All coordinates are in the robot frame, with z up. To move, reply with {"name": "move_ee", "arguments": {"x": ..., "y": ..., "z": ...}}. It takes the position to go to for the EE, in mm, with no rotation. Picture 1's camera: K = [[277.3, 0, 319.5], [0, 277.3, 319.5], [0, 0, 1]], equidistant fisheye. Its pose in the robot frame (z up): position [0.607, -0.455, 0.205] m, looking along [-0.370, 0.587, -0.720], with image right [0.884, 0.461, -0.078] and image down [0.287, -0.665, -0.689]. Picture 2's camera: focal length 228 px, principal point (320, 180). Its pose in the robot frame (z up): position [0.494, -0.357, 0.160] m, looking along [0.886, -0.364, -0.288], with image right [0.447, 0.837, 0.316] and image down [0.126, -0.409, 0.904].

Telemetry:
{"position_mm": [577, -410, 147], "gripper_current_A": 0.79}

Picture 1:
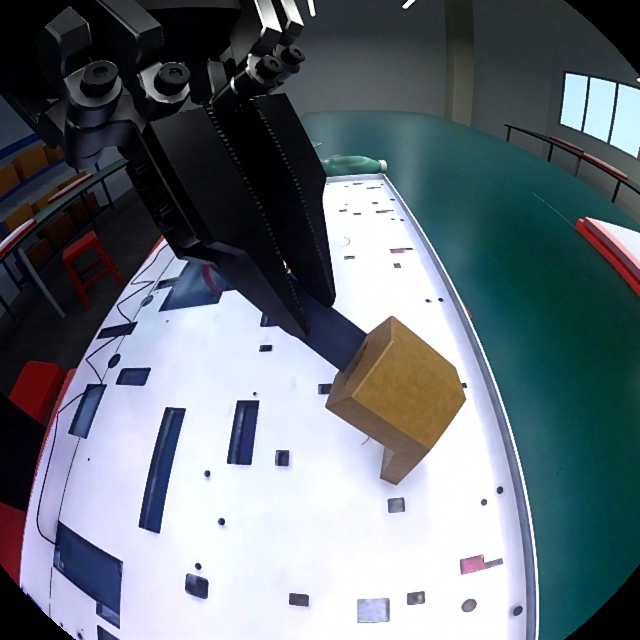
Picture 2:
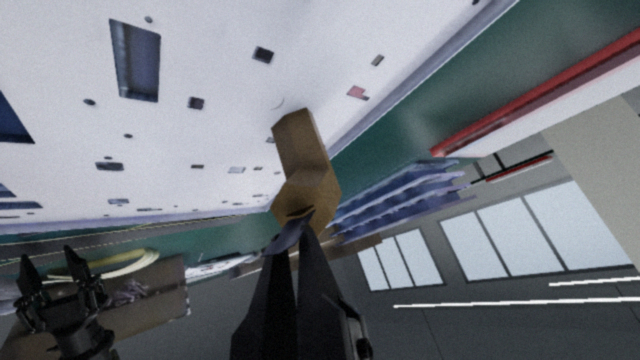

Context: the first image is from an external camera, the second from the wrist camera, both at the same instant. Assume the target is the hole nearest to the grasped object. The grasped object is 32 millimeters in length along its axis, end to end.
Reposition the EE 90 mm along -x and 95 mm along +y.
{"name": "move_ee", "arguments": {"x": 487, "y": -315, "z": 147}}
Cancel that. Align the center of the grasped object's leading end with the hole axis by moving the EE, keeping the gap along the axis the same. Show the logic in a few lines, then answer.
Now at [577, -410, 147]
Move by [-1, -1, -1]
x: 577 - 1 = 576
y: -410 - 1 = -411
z: 147 - 1 = 146
Answer: {"name": "move_ee", "arguments": {"x": 576, "y": -411, "z": 146}}
